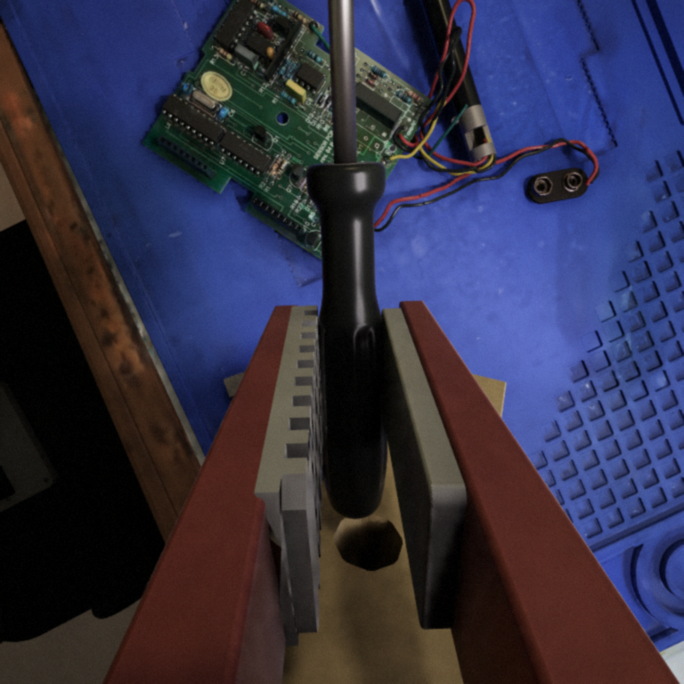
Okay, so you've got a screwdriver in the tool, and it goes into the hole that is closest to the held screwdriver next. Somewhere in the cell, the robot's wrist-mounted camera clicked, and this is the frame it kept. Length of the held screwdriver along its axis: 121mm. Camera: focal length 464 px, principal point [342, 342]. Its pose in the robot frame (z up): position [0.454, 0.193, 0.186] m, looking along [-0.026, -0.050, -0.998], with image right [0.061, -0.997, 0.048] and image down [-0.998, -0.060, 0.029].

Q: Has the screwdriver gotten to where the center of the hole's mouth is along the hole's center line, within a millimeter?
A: no
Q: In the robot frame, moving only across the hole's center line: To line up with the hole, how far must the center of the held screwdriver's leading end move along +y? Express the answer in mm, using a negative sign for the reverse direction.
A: -3
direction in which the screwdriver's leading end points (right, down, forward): [0.03, 0.92, 0.39]
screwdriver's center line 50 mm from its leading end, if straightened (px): [388, 236]
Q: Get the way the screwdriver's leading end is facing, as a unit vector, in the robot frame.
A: [-0.93, -0.11, -0.36]
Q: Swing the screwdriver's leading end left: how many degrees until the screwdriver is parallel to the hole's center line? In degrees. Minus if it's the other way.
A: 7
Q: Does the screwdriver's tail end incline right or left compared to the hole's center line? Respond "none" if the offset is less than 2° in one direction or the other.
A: left
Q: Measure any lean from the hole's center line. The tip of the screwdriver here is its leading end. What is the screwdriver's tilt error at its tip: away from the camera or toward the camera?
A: The tip is off by 3° toward the camera.
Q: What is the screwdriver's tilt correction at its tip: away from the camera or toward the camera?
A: The tip needs 3° away from the camera.
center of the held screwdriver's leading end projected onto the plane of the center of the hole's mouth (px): [352, 528]
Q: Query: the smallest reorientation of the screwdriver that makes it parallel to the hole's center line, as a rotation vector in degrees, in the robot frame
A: [3, -4, -6]
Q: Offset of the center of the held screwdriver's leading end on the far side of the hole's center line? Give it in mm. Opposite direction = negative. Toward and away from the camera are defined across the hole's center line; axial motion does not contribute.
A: 2
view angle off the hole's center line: 41°
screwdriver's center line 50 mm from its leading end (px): [347, 230]
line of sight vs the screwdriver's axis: 48°
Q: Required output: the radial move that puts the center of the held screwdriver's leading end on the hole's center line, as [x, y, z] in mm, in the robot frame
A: [-1.1, -2.8, 2.3]
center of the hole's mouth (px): [368, 539]
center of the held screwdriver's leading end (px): [355, 505]
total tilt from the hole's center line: 7°
